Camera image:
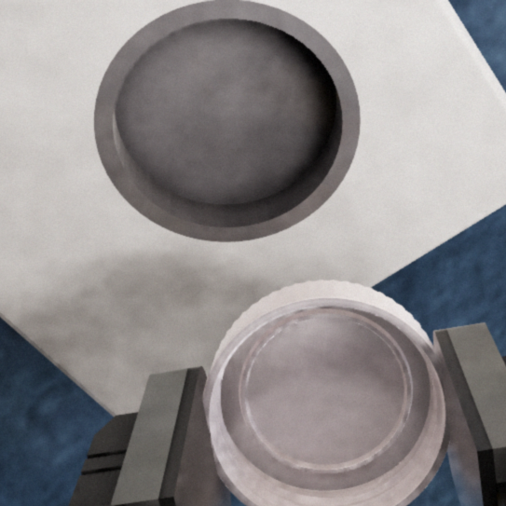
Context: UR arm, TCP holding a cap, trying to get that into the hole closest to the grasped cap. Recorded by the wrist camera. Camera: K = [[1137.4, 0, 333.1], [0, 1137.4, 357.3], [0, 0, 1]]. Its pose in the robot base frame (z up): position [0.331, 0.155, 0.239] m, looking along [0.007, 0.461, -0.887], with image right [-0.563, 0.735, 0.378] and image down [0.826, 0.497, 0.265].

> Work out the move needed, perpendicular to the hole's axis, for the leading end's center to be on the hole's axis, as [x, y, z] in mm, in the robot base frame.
[-9.8, -24.4, 5.8]
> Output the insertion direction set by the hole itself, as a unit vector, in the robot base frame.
[-0.43, -0.04, -0.90]
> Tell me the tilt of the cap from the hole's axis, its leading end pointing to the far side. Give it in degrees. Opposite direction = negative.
21
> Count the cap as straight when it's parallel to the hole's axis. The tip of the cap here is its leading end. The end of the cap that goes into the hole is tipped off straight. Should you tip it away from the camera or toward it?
toward
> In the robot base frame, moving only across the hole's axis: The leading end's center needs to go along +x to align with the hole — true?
No
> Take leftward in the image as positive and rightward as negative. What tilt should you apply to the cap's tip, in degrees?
3°
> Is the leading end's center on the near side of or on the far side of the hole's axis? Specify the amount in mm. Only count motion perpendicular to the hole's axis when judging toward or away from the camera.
Far side, 26 mm
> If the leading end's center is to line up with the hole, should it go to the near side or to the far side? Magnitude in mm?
Near side, 26 mm
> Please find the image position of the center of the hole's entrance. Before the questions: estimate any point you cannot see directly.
[229, 129]
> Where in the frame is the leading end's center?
[325, 389]
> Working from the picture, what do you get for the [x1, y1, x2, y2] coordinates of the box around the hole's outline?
[113, 18, 342, 227]
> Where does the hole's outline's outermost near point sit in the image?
[210, 19]
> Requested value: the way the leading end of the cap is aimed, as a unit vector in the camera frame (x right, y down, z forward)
[-0.03, -0.31, 0.95]
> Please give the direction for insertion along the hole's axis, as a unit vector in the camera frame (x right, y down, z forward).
[-0.13, -0.62, 0.78]
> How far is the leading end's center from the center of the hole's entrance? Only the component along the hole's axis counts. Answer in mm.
30 mm
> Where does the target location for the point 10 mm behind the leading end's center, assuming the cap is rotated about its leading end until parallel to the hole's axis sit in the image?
[334, 438]
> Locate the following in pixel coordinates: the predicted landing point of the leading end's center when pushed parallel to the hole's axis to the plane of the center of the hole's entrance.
[302, 268]
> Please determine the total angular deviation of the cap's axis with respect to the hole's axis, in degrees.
21°
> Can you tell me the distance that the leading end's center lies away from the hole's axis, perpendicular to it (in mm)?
27 mm
